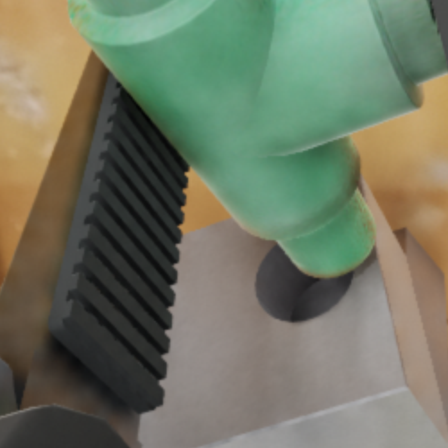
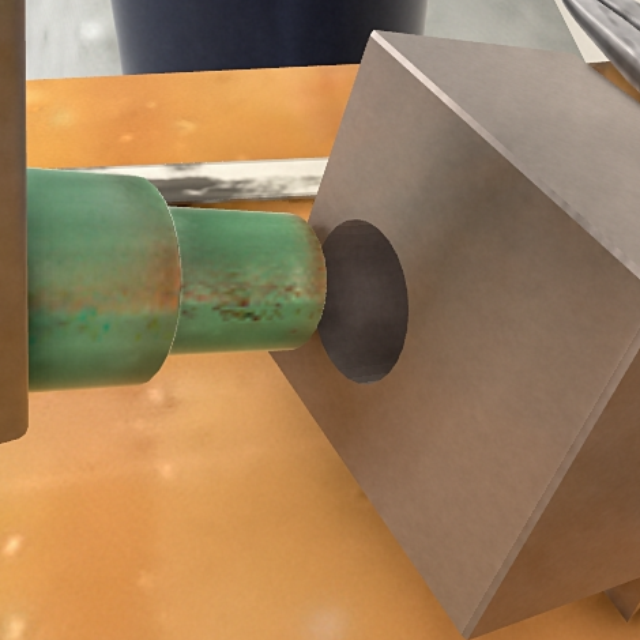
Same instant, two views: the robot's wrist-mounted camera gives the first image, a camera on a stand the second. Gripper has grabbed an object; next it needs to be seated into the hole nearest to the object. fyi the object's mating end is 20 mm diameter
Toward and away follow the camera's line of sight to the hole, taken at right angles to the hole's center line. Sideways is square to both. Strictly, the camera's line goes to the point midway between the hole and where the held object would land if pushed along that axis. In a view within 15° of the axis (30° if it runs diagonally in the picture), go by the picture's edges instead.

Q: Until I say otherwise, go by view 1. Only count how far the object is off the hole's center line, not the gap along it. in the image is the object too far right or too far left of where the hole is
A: too far right
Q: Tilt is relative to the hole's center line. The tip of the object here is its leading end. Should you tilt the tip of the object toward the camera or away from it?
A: toward
